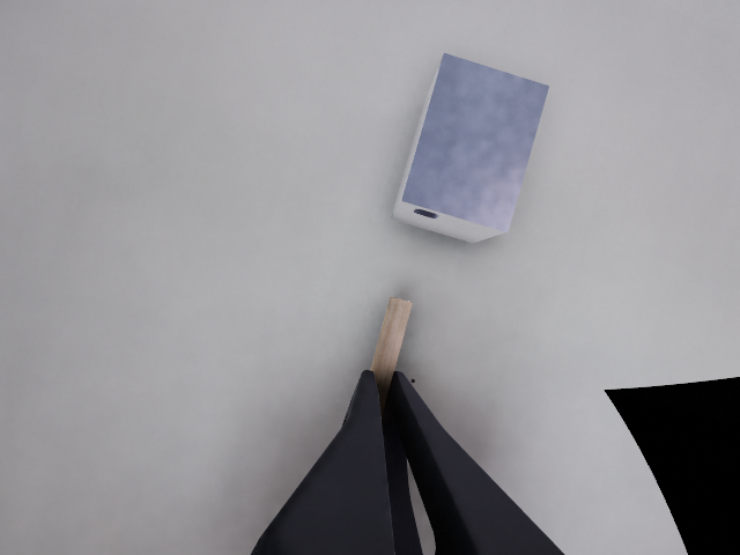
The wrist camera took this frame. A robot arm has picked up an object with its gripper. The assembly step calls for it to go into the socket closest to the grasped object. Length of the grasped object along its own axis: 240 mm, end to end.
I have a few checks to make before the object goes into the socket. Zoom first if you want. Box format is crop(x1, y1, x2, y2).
crop(270, 150, 530, 410)
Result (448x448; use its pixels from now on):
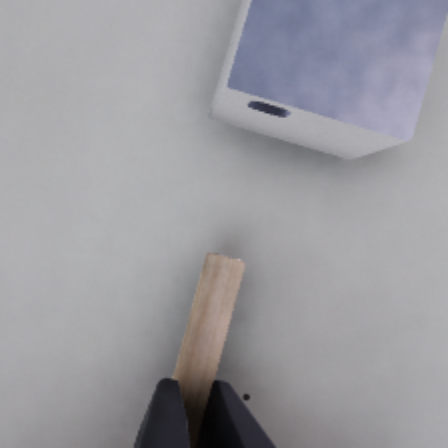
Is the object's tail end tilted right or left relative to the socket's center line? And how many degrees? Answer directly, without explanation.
right, 1 deg
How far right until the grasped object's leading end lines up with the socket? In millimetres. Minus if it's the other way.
0
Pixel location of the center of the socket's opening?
[269, 109]
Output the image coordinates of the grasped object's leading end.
[226, 256]
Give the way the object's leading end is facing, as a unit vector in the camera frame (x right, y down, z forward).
[0.26, -0.96, 0.03]
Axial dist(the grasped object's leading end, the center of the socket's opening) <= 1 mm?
no
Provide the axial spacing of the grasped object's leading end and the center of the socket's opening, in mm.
30 mm
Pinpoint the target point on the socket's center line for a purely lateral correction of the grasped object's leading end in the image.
[226, 256]
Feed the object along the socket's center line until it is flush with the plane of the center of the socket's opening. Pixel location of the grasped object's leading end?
[267, 111]
